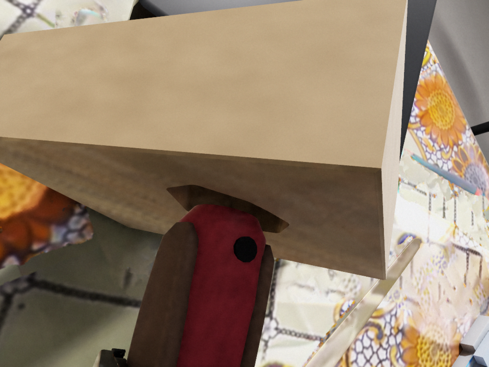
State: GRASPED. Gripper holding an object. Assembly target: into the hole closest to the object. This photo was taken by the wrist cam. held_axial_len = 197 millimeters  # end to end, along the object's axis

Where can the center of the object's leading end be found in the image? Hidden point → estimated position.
(227, 211)

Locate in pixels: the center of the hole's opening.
(226, 211)

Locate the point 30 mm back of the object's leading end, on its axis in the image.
(200, 329)

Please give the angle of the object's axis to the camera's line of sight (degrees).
76°

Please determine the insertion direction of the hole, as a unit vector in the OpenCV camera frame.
[0.26, -0.90, 0.34]

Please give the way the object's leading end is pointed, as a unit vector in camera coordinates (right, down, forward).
[0.20, -0.92, 0.33]

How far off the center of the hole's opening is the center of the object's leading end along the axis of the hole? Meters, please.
0.0012 m

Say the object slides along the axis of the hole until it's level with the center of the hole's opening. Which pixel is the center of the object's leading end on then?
(228, 207)

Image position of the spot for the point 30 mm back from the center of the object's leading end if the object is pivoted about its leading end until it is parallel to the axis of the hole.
(192, 326)

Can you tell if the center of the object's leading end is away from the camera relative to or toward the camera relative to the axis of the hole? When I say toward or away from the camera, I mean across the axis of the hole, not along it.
Toward

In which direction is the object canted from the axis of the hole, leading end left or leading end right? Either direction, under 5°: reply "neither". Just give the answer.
neither

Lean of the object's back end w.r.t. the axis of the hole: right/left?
Right
